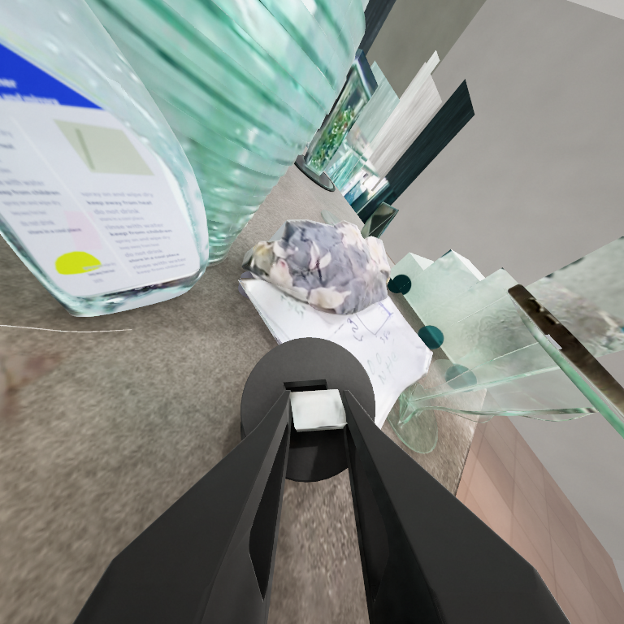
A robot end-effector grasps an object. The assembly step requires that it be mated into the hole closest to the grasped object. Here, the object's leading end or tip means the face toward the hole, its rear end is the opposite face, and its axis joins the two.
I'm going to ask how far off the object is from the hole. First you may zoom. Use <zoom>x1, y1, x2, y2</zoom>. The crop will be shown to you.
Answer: <zoom>260, 350, 400, 490</zoom>
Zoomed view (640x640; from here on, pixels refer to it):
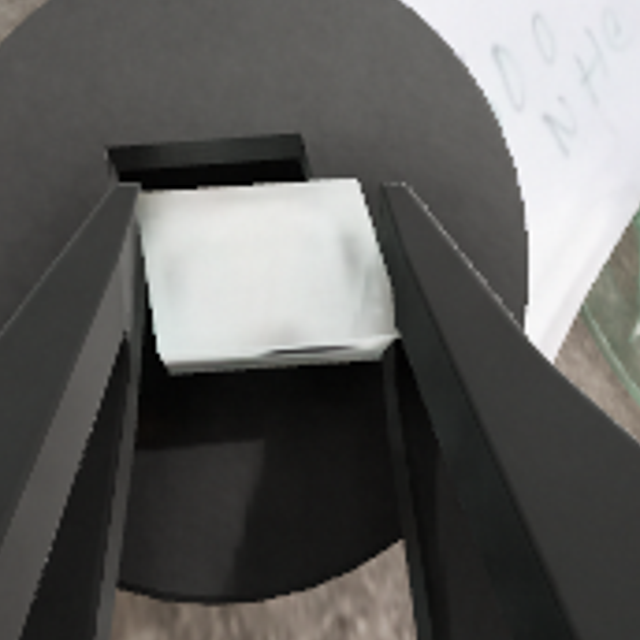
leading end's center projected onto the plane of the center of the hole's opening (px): (263, 294)
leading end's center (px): (263, 293)
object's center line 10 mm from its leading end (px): (264, 275)
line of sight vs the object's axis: 10°
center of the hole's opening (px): (217, 207)
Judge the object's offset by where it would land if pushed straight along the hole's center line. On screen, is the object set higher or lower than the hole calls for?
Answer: lower
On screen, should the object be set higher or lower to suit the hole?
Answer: higher
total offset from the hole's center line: 11.4 mm
